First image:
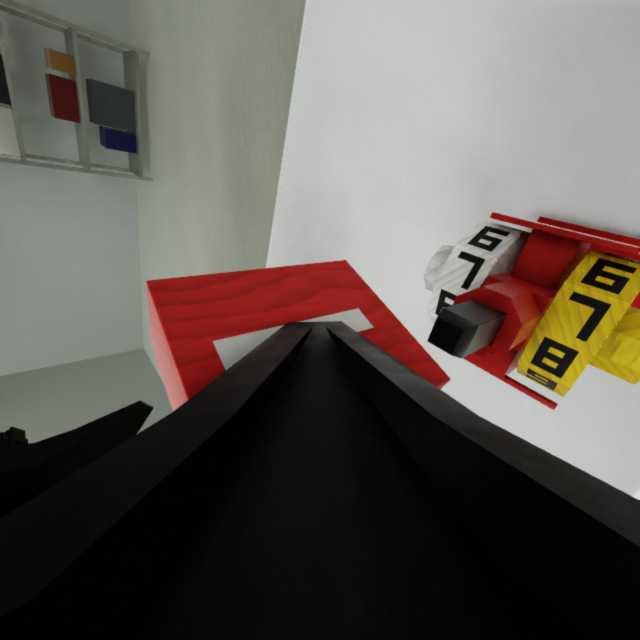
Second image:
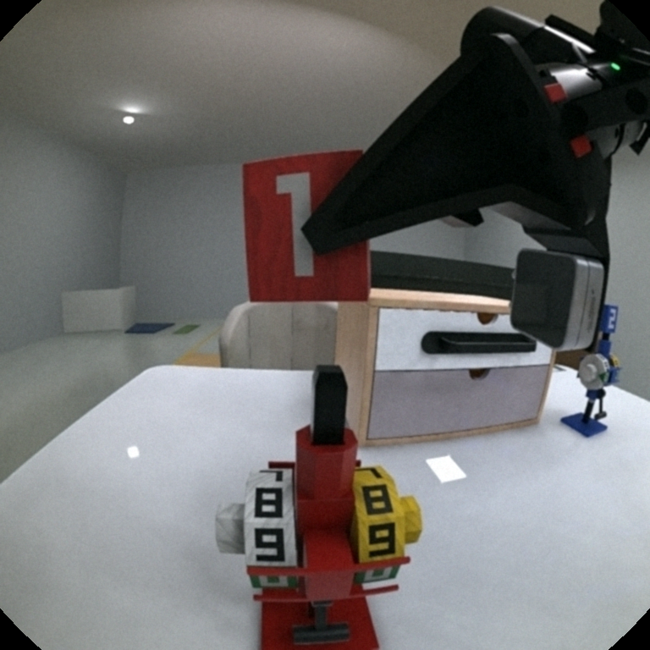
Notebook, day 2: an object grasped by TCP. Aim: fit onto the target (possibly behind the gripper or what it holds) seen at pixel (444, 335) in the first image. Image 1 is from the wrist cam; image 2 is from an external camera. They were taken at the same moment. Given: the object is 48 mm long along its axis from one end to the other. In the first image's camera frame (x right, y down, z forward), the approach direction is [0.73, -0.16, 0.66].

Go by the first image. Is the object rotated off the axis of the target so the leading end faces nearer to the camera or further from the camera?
nearer
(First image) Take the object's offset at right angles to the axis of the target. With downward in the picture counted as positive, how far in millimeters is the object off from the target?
-6.1 mm
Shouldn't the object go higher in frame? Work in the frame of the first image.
No
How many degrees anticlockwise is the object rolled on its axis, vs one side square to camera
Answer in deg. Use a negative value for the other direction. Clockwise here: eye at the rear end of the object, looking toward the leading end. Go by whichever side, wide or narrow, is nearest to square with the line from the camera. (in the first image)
+29
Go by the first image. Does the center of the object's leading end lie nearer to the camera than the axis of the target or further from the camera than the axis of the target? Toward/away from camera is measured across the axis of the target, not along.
further
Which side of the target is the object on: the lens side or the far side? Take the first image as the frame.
the far side
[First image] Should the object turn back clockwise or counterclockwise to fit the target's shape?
counterclockwise
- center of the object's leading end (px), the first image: (374, 336)
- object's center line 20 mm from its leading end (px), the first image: (310, 356)
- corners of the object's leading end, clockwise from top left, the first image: (345, 259), (452, 378), (406, 421), (323, 308)
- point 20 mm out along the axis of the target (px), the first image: (408, 350)
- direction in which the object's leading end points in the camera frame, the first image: [0.81, -0.19, 0.56]
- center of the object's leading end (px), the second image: (312, 297)
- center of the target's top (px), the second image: (329, 368)
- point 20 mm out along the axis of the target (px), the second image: (332, 314)
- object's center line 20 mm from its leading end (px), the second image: (309, 240)
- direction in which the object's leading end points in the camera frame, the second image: [0.04, 0.96, 0.26]
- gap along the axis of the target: 25.7 mm
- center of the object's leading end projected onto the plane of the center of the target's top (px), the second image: (309, 366)
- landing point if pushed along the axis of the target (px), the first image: (425, 321)
